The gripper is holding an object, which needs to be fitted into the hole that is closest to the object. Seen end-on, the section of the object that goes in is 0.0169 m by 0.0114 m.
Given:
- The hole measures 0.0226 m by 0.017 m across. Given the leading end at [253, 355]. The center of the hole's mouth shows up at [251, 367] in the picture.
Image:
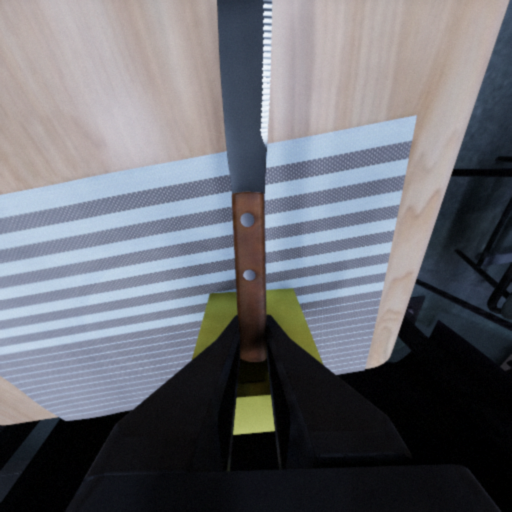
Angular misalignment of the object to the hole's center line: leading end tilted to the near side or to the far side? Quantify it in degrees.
5° to the near side

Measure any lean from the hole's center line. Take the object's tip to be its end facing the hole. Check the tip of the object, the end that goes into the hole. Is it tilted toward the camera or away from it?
Toward the camera
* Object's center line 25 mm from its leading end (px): [252, 325]
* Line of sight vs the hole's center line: 30°

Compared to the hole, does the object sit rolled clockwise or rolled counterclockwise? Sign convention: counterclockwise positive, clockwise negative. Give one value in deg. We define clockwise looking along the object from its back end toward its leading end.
-9

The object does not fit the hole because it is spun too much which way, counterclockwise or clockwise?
clockwise
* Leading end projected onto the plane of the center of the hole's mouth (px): [253, 357]
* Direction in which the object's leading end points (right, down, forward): [0.02, 0.92, 0.39]

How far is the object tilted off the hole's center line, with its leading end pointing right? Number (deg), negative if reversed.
-1
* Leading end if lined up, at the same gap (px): [251, 365]
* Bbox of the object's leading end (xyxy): [242, 347, 264, 363]

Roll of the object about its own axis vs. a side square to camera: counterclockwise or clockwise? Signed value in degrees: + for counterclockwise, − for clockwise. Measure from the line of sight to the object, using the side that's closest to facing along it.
-8
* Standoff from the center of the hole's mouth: 2.5 mm

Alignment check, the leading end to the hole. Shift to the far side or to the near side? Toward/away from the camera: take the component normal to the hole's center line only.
Near side

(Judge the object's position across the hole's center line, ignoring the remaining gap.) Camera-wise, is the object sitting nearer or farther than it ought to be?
farther
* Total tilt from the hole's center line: 5°
